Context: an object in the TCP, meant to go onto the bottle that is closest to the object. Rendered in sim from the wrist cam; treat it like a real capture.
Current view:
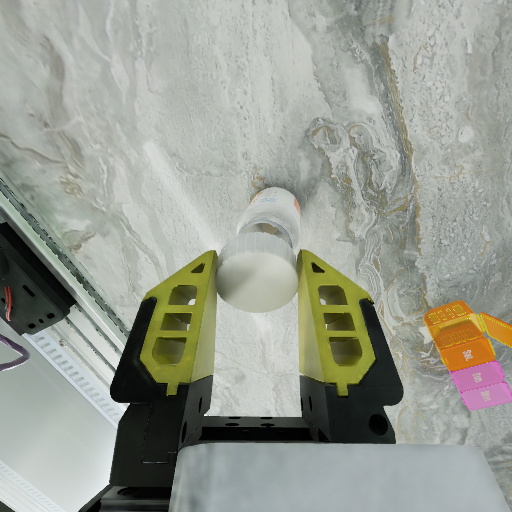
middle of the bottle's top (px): [263, 247]
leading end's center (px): [257, 265]
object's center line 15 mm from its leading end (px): [256, 284]
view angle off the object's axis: 39°
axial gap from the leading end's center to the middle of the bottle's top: 28.7 mm
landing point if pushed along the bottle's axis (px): [264, 244]

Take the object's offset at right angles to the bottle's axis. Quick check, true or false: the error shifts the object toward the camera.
True

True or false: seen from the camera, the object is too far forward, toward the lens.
True

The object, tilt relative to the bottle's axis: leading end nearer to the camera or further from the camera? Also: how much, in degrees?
nearer, 9°

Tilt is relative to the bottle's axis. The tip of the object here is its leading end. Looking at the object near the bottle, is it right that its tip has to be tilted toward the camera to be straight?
No

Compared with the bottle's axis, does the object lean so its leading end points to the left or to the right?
left

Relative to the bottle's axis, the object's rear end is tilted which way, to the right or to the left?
right
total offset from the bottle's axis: 1.9 mm
